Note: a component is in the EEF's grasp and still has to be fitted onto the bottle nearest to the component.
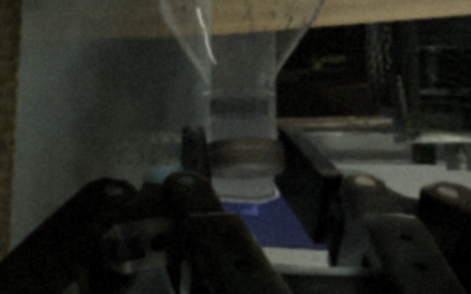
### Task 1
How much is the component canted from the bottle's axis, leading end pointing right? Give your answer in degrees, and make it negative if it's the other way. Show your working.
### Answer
Leading end at x=242, y=145
10 mm back along its center line: x=244, y=175
If it were straight, that would be at x=243, y=175
The difference has a component of 1.6 px right
At about 3.08 px/mm, that's 1.6 / 3.08 = 0.5 mm
Its rear end leans asin(0.5 / 10) = 3° that way, so its leading end points left
Answer: -3
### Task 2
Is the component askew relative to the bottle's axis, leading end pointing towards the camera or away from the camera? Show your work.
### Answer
If it were straight, the component would be seen about 88° from end-on
It's seen about 79° from end-on
Its rear end leans 88 - 79 = 9° towards the camera, so its leading end points away from the camera
Answer: Away
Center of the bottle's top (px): x=238, y=116
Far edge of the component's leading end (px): x=243, y=152
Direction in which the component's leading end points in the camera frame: [-0.01, -0.96, 0.29]
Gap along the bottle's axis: 10.8 mm
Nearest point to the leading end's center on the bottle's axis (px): x=238, y=146
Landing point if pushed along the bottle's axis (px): x=242, y=113
